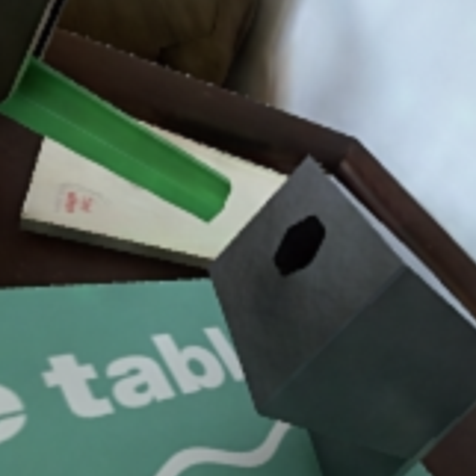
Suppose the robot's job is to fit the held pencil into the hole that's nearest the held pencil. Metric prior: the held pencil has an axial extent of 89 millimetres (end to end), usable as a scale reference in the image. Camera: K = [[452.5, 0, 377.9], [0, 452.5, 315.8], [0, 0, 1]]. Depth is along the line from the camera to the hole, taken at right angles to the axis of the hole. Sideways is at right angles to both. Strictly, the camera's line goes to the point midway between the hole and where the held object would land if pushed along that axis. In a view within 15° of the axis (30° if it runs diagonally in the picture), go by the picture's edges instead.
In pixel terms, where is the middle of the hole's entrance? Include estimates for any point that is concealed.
x=298, y=245

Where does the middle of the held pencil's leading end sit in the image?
x=219, y=201

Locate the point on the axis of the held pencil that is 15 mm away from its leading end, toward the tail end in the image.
x=131, y=150

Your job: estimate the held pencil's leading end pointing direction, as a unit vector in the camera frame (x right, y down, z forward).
[0.68, 0.36, 0.63]

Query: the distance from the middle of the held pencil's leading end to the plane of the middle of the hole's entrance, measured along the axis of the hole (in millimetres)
11

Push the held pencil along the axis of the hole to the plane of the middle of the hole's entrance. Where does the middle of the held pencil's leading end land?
x=267, y=234

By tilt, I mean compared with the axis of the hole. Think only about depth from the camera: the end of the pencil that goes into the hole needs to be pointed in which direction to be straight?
Away from the camera

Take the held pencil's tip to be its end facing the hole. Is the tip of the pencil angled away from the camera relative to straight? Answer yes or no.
no

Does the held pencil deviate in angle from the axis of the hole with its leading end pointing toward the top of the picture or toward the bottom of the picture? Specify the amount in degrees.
5° up

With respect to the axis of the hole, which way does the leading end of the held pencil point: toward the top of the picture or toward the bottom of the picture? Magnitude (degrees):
5° up

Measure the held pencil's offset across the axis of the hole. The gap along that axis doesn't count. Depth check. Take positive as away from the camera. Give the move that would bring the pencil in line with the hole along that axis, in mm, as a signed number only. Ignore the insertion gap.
-11

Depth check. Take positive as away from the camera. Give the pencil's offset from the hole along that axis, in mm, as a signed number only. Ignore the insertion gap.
+11
